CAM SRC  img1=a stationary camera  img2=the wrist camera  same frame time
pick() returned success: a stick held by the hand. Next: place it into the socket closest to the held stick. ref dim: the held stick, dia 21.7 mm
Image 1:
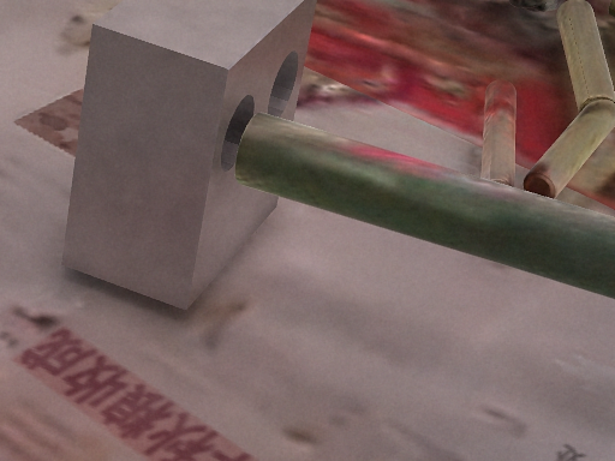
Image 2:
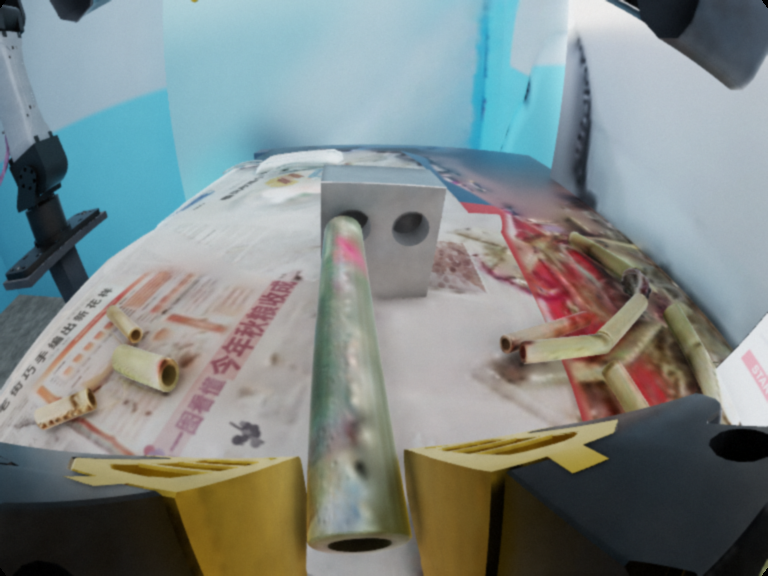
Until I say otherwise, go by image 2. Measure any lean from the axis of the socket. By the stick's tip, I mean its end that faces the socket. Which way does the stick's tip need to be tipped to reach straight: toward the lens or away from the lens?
Toward the lens, by 3°.

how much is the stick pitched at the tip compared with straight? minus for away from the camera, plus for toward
-3°

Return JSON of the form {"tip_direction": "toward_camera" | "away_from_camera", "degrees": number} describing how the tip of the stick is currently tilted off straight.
{"tip_direction": "away_from_camera", "degrees": 3}

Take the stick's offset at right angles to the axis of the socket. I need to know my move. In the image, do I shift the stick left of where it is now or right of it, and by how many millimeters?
Right of it, 5.1 mm

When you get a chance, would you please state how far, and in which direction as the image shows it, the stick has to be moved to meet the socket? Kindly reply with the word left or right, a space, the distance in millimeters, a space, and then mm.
right 5.1 mm

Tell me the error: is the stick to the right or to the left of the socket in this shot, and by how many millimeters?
To the left, 5.1 millimeters
